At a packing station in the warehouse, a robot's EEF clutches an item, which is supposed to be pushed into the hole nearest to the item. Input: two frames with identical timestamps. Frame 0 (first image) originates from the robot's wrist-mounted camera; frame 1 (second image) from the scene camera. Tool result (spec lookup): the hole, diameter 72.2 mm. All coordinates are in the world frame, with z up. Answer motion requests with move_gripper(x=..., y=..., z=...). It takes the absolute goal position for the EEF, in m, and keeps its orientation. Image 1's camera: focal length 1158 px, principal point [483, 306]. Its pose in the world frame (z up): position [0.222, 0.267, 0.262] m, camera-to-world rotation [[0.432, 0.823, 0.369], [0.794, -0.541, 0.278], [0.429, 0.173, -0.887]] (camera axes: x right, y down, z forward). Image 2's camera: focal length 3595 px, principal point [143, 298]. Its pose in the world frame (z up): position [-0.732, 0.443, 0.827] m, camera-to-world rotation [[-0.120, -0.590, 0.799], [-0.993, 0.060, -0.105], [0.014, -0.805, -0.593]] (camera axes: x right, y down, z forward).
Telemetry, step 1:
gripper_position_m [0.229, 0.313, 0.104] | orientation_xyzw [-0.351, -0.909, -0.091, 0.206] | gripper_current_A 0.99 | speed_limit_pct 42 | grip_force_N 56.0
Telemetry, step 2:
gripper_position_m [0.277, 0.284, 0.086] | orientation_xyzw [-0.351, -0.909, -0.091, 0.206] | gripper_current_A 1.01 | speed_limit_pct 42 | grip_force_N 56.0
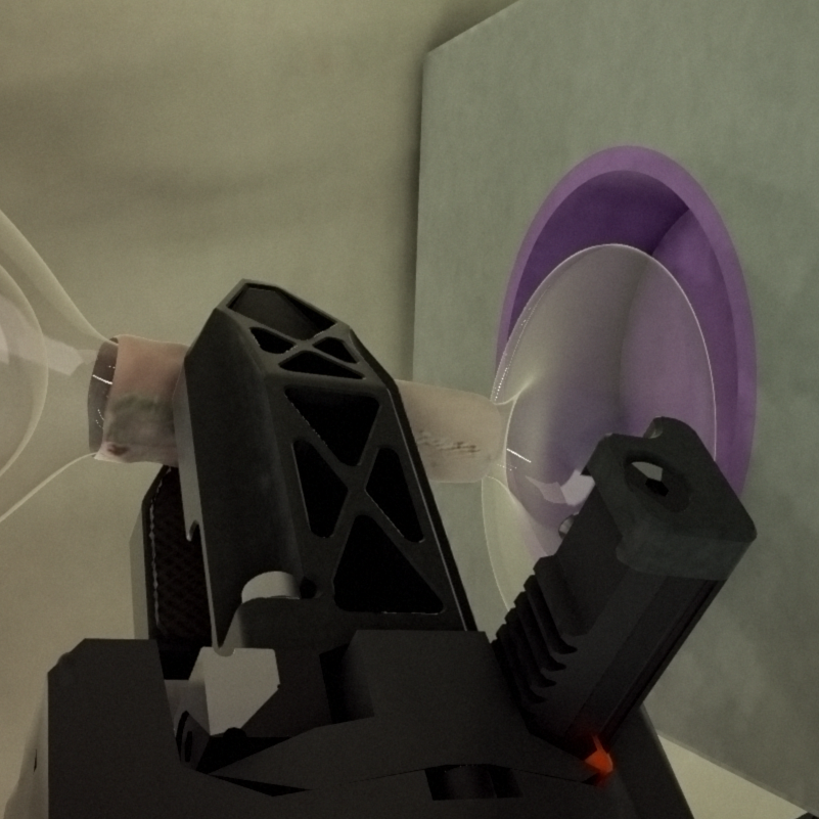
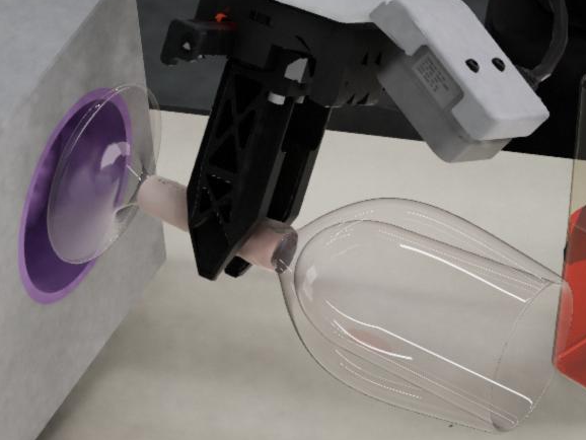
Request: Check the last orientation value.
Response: [-0.351, -0.909, -0.091, 0.206]
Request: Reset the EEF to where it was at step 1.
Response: move_gripper(x=0.229, y=0.313, z=0.104)
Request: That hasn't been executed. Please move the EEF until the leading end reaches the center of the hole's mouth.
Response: move_gripper(x=0.272, y=0.294, z=0.080)
